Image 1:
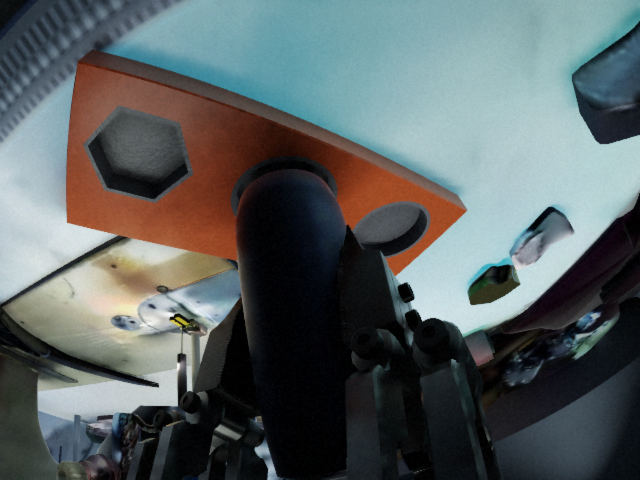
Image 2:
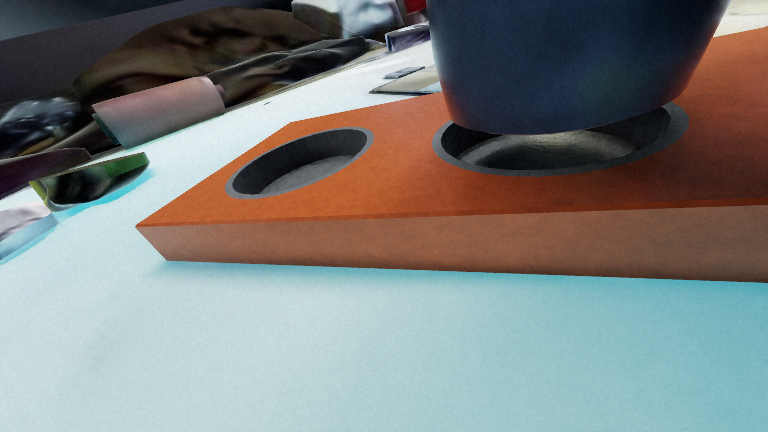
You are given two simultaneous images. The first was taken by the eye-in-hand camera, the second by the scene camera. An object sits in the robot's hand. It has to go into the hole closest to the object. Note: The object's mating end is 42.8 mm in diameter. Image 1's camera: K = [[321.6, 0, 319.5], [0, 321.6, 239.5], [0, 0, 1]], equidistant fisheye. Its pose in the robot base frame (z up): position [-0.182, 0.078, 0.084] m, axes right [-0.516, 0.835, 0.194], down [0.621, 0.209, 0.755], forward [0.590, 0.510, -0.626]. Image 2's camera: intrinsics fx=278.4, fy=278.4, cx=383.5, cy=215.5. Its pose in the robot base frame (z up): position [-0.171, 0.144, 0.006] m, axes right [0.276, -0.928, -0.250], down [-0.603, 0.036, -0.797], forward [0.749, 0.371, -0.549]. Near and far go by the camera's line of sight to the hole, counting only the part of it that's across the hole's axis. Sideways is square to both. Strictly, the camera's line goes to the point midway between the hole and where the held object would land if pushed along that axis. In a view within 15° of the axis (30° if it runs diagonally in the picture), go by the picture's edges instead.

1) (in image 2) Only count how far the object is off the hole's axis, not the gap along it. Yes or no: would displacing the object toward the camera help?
No
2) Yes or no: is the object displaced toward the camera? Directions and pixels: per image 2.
Yes
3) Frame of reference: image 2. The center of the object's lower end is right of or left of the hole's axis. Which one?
right
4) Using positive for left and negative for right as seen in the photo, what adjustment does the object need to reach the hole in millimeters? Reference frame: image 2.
+1.5 mm
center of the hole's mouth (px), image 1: (284, 200)
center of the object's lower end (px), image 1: (285, 204)
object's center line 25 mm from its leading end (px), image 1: (294, 249)
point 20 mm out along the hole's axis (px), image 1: (290, 233)
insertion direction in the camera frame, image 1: [-0.19, -0.76, 0.63]
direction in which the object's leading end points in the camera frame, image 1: [-0.19, -0.76, 0.63]
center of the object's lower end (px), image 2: (546, 101)
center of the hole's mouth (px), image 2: (537, 123)
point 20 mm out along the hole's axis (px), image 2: (542, 20)
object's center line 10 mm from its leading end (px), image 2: (550, 48)
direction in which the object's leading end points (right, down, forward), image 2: [0.25, 0.80, 0.55]
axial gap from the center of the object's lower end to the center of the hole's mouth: 5.2 mm
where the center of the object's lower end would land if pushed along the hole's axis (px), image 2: (544, 125)
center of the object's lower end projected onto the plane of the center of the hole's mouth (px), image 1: (284, 196)
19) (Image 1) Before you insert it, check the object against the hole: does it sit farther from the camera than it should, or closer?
Closer
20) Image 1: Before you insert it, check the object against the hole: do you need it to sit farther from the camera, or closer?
Farther
